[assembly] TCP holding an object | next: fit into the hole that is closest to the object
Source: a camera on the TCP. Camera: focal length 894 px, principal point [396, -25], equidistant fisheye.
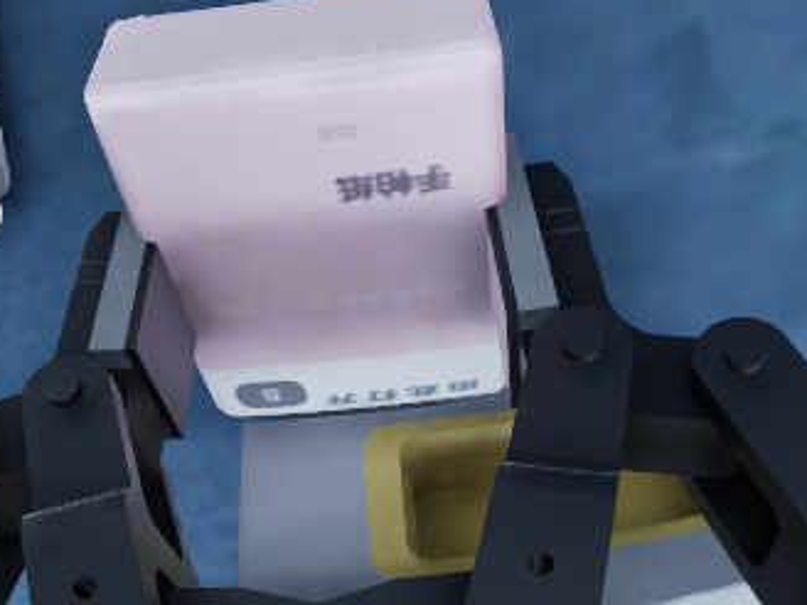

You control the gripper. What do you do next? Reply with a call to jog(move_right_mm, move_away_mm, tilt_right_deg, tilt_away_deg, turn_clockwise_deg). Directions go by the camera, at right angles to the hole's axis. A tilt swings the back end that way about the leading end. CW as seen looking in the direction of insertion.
jog(32.7, -26.9, 0, -5, 0)
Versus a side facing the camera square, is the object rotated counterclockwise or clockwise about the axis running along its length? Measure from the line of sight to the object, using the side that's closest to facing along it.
Clockwise
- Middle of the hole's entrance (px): [566, 475]
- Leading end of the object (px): [363, 365]
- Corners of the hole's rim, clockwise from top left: [397, 436], [705, 386], [742, 504], [408, 562]
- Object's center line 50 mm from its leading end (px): [315, 168]
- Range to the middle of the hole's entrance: 15.8 cm
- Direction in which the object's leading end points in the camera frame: [0.12, 0.86, 0.49]
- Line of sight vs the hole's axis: 23 degrees
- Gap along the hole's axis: 1 mm
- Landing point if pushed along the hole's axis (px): [364, 369]
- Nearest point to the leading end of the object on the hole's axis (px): [567, 473]
